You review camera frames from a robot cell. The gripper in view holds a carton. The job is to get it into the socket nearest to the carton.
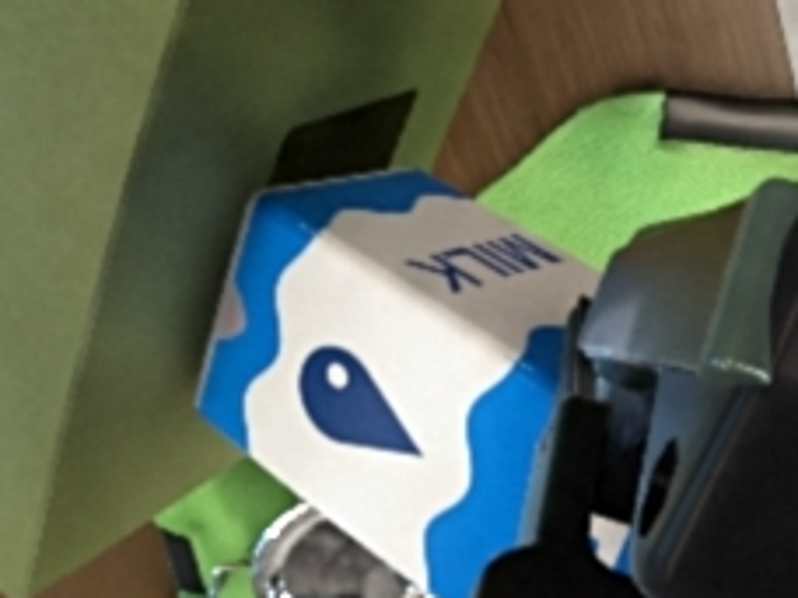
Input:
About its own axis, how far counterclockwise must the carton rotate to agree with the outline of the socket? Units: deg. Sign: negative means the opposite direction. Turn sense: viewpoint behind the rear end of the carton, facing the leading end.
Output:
2
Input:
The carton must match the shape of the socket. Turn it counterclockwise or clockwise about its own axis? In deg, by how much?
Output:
2° counterclockwise
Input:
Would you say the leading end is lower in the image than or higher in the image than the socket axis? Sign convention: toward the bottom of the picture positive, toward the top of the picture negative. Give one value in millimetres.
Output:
10.8
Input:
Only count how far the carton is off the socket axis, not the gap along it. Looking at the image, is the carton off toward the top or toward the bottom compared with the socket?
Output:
It's off toward the bottom of the image.
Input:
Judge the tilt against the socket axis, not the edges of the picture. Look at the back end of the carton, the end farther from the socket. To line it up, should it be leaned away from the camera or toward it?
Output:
Away
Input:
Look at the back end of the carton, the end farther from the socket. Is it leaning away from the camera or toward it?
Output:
Toward it
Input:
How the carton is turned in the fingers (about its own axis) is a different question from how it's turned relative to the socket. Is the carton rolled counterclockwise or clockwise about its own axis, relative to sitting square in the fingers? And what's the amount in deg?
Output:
2° counterclockwise
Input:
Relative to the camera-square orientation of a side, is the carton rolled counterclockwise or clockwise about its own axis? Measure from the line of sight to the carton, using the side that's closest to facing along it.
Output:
counterclockwise
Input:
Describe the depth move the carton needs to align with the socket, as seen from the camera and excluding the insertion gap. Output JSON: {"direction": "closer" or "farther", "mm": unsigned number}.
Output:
{"direction": "farther", "mm": 2.8}
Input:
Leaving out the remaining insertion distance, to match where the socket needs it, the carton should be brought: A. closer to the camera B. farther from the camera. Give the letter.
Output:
B
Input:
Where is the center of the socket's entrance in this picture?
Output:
(318, 215)
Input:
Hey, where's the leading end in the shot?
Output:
(298, 283)
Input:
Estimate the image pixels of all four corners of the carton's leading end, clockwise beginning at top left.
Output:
(241, 188), (405, 164), (344, 358), (185, 409)
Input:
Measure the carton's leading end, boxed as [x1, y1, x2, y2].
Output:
[185, 164, 405, 409]
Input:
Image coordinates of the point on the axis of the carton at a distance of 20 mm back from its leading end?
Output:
(392, 346)
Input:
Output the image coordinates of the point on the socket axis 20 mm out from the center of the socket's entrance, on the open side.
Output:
(419, 279)
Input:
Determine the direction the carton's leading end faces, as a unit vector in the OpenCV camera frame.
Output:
[-0.78, -0.41, 0.47]
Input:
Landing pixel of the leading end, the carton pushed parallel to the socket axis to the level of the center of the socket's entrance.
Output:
(276, 268)
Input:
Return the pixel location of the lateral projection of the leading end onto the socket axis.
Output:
(340, 229)
